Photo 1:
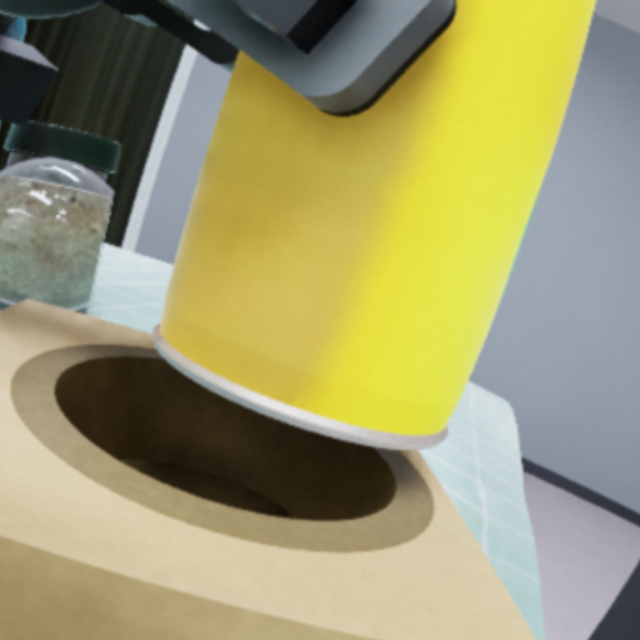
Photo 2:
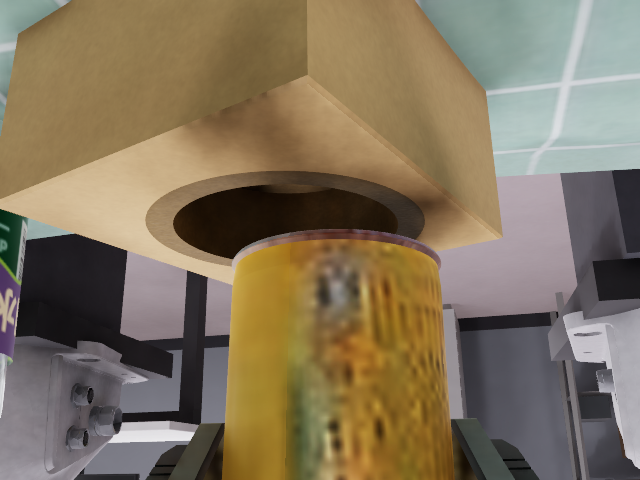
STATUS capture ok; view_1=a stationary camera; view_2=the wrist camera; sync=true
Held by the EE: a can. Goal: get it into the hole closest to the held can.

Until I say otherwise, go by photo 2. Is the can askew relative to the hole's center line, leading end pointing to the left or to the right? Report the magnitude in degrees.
Right, 1°
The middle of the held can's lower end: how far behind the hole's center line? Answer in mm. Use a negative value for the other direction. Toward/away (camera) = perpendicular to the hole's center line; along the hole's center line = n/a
3.1
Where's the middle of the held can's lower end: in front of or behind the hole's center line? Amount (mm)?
Behind, 3.1 mm
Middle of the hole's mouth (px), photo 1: (231, 421)
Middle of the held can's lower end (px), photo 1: (301, 378)
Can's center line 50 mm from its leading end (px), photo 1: (400, 87)
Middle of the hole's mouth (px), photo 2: (286, 230)
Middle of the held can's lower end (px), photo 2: (336, 264)
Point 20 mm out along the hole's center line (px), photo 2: (286, 311)
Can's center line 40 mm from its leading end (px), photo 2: (337, 436)
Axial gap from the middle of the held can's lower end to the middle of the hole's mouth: 7.8 mm
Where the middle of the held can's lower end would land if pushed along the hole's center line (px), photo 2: (335, 234)
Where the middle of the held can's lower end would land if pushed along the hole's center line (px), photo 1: (286, 421)
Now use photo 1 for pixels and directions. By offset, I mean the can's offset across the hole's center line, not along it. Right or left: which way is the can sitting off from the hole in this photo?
right
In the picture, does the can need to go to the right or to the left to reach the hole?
It needs to go to the left.
